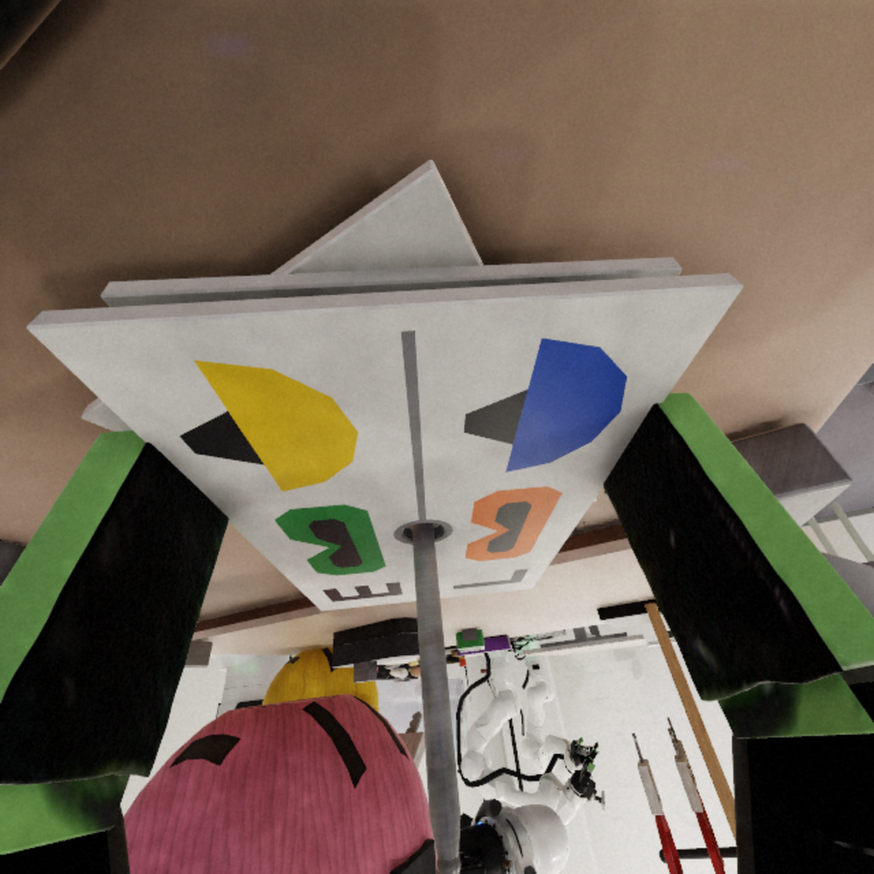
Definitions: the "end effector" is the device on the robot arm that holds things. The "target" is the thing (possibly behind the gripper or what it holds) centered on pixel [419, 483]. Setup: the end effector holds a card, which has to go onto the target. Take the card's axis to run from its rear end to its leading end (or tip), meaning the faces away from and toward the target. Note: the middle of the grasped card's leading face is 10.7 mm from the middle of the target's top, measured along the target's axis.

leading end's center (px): (422, 519)
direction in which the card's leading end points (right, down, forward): [-0.10, -0.78, 0.62]

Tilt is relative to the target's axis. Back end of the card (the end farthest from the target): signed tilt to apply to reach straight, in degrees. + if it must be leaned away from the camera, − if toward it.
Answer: 4.3°

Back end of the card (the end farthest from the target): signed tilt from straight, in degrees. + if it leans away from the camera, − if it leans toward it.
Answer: -4.3°
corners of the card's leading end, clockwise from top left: (41, 308), (728, 270), (530, 579), (321, 601)

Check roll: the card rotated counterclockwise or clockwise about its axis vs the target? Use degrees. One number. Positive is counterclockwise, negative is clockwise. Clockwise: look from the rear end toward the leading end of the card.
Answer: 0.4
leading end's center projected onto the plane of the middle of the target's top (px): (419, 477)

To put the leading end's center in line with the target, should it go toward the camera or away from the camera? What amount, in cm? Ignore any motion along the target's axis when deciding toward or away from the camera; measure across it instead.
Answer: away, 0.4 cm

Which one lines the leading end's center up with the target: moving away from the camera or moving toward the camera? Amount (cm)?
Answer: away, 0.4 cm
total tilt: 4.3 deg
